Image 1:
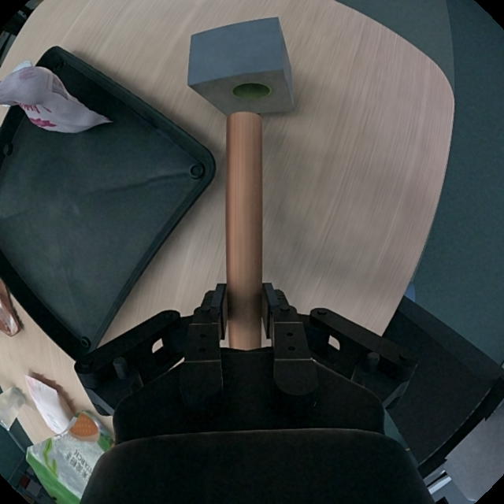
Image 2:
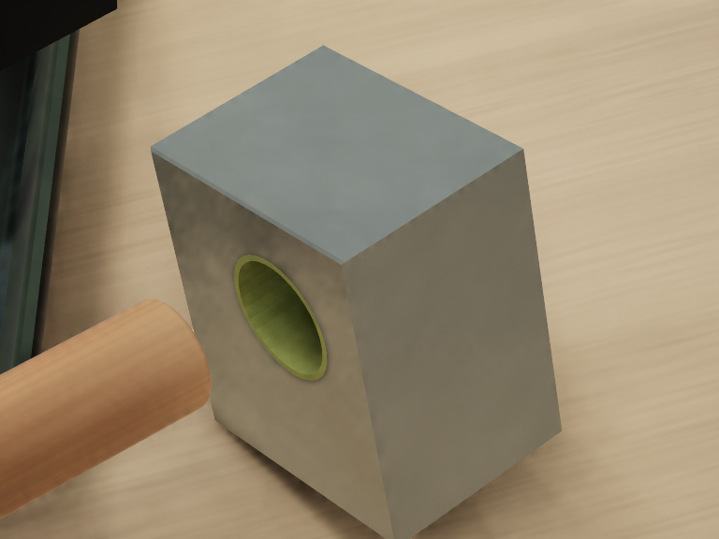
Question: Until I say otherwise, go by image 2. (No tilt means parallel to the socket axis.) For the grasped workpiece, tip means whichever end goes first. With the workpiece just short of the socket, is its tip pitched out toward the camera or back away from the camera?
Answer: Back away from the camera

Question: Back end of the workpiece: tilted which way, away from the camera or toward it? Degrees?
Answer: Toward the camera, 3°

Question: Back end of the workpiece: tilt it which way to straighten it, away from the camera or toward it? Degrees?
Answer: Away from the camera, 3°

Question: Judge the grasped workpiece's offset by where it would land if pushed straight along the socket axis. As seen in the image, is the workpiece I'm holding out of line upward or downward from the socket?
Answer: upward

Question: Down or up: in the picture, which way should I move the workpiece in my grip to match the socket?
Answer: down

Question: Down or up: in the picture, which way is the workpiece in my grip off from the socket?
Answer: up

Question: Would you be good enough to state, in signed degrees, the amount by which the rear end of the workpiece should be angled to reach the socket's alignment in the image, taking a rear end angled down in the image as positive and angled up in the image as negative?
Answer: +4°

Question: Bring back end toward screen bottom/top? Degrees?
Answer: Toward screen bottom, 4°

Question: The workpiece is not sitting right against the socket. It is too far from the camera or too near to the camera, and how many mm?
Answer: Too far from the camera, by 1.1 mm.

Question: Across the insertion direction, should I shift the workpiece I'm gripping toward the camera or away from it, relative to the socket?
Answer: I should shift it toward the camera.

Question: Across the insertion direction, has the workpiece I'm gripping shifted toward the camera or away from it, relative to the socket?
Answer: It has shifted away from the camera.
